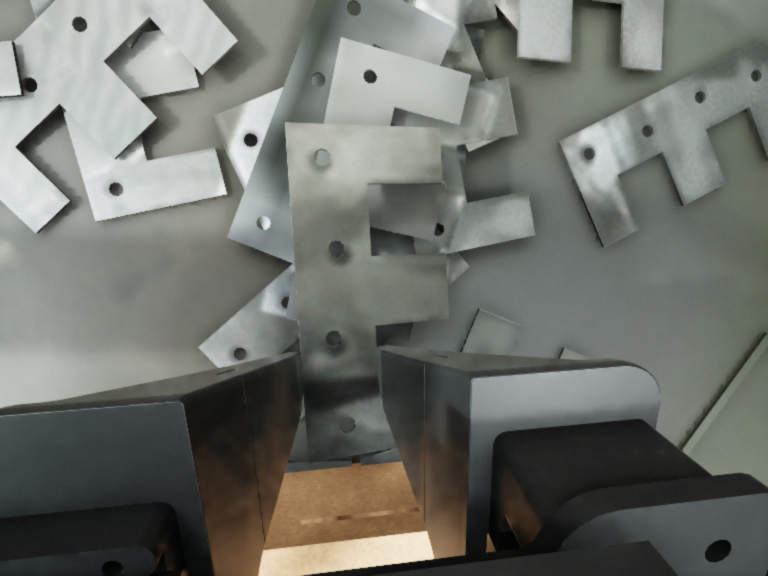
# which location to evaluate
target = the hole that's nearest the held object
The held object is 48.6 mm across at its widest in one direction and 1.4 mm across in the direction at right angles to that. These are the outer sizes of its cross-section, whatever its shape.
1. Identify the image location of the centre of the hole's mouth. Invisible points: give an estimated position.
(374,514)
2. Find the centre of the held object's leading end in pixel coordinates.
(384,448)
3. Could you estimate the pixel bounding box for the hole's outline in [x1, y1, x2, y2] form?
[299, 504, 446, 524]
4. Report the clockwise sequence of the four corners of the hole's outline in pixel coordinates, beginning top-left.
(300,520), (444,504), (446,508), (299,524)
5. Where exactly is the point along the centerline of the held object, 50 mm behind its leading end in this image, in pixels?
(375,293)
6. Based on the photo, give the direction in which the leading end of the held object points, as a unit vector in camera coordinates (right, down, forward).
[0.06, 1.00, 0.05]
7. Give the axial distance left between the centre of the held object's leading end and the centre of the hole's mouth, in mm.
25 mm
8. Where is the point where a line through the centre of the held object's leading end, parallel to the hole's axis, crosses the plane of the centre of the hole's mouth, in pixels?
(388,523)
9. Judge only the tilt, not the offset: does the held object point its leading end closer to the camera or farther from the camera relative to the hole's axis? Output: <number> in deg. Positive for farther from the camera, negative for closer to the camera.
-2
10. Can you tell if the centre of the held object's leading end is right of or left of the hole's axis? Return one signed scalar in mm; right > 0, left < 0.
+4
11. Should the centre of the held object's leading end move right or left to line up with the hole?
Left
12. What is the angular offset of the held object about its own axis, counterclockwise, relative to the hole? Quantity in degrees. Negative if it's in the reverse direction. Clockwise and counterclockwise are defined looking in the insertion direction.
+9
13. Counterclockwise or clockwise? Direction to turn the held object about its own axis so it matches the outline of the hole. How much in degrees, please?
Clockwise, 9°
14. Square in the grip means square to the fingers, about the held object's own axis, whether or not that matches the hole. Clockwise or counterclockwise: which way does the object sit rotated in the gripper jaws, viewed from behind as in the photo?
Counterclockwise
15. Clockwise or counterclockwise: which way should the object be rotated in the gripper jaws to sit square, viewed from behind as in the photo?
Clockwise
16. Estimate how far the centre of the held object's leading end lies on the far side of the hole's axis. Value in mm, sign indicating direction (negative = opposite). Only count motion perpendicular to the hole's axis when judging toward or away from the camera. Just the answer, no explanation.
-5
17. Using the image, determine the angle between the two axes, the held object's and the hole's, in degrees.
2°
